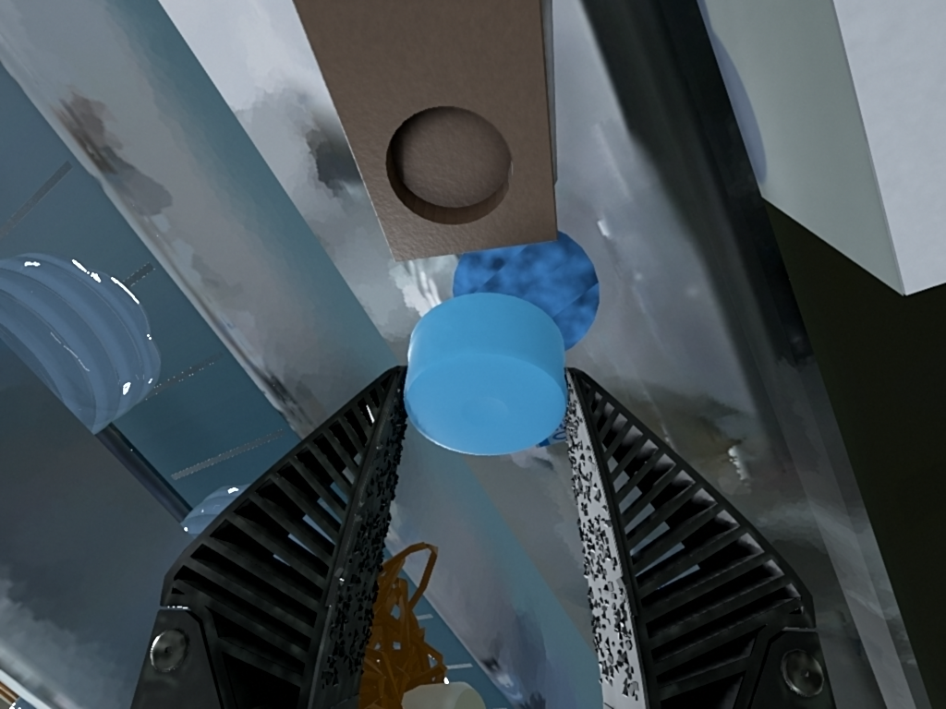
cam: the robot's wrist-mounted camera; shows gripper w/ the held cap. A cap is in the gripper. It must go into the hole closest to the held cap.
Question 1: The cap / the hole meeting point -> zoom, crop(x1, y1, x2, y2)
crop(180, 0, 730, 550)
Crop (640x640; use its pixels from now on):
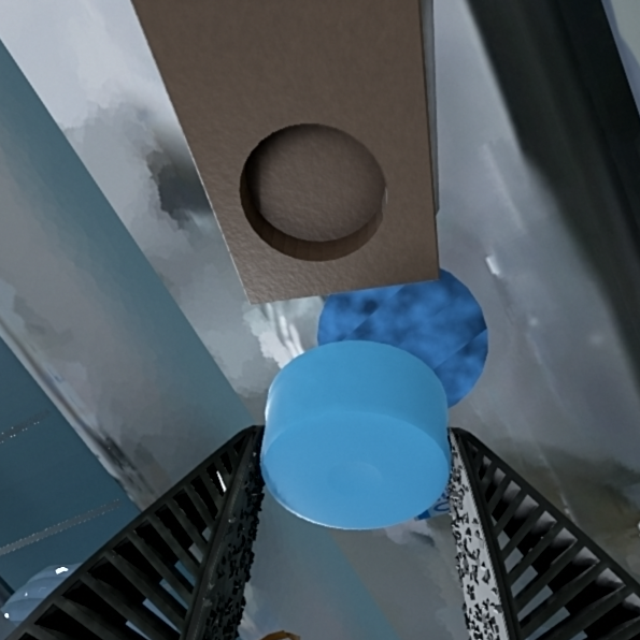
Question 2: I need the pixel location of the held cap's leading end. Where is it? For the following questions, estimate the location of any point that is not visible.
(356, 411)
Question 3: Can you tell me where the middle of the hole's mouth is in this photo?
(313, 199)
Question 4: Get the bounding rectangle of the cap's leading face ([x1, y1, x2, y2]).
[267, 340, 446, 468]
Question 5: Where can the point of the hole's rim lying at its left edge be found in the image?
(239, 193)
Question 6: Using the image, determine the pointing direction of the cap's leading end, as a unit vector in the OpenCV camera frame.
[0.04, -0.70, 0.71]
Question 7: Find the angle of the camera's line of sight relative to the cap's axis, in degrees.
45
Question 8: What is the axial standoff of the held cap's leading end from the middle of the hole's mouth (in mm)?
62.6
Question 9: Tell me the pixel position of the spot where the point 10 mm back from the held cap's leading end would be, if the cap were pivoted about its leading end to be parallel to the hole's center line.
(355, 454)
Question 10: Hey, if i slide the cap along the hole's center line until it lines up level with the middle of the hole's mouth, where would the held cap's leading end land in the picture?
(360, 227)
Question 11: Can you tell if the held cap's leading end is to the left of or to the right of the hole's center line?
right
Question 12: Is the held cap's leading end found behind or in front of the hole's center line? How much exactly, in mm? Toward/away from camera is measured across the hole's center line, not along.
6.7 mm behind
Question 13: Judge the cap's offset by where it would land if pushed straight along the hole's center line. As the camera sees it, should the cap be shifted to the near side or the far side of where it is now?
the near side
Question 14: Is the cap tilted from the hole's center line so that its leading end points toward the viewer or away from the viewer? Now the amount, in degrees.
5° away
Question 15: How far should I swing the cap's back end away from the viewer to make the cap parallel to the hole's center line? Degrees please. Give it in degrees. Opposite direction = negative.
+5
